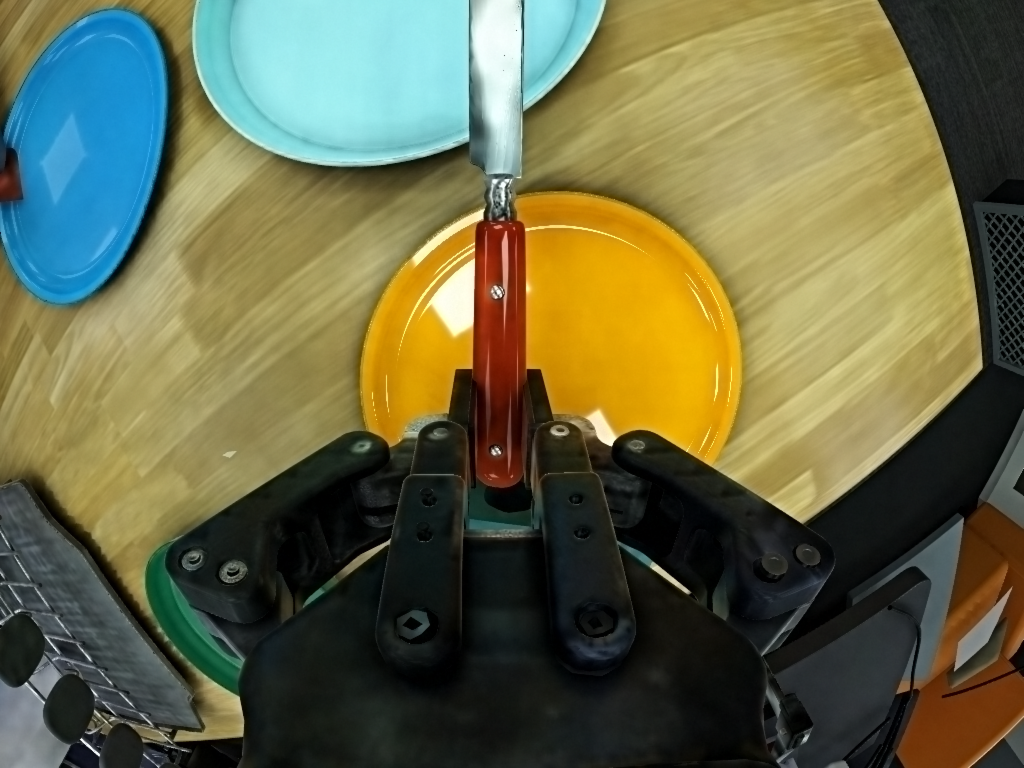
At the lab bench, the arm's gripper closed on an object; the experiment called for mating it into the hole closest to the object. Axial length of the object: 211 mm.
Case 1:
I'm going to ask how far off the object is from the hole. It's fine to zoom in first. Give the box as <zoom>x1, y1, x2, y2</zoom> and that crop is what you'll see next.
<zoom>390, 310, 610, 530</zoom>
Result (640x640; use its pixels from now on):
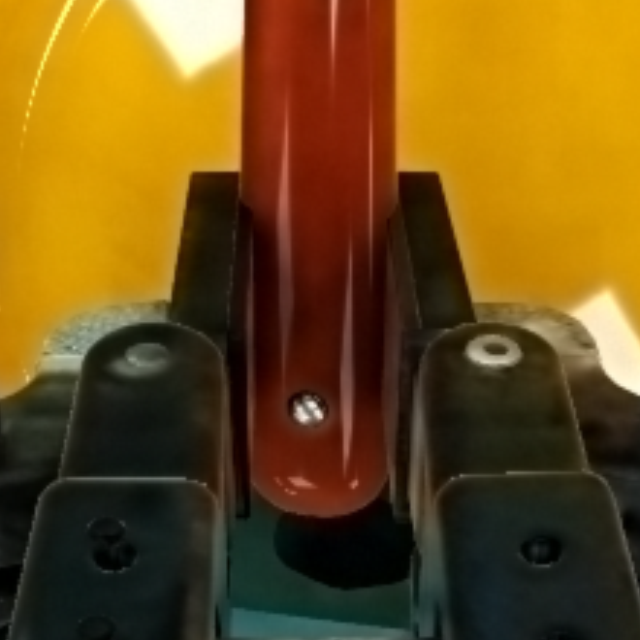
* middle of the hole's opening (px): [350, 539]
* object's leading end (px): [318, 507]
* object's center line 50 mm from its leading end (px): [317, 98]
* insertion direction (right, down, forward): [-0.01, 0.81, 0.59]
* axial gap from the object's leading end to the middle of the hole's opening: 6.0 mm
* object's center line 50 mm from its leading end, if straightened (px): [314, 155]
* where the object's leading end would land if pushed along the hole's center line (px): [318, 539]
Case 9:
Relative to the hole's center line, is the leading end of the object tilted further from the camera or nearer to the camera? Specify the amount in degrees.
nearer, 16 degrees
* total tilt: 16 degrees
